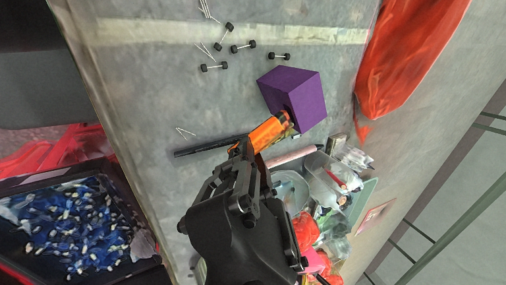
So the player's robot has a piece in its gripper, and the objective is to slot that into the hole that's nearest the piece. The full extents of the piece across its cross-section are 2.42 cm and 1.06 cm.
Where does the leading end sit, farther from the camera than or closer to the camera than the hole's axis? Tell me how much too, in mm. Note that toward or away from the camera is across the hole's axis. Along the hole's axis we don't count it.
Can't tell exactly from this view: probably between 7.0 mm closer and 8.0 mm farther. A closer look or another angle would help.
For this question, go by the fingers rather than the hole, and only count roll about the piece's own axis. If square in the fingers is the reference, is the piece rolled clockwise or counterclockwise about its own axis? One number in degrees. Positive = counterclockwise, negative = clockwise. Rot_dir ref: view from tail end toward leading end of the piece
+9
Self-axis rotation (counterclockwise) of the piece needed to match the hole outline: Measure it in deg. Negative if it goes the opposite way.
-18
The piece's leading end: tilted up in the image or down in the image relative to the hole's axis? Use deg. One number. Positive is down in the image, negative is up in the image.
-1
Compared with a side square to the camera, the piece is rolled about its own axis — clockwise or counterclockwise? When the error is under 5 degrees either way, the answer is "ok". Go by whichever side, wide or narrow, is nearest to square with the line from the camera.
Clockwise
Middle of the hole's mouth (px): (289, 114)
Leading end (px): (288, 117)
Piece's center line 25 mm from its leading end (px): (272, 129)
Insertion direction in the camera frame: [0.81, -0.58, 0.08]
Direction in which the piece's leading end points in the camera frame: [0.80, -0.60, 0.04]
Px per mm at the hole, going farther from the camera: 0.3
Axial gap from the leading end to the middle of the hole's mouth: 2.5 mm
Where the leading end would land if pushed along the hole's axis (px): (290, 115)
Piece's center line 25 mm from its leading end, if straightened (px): (271, 129)
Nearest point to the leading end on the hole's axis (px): (287, 116)
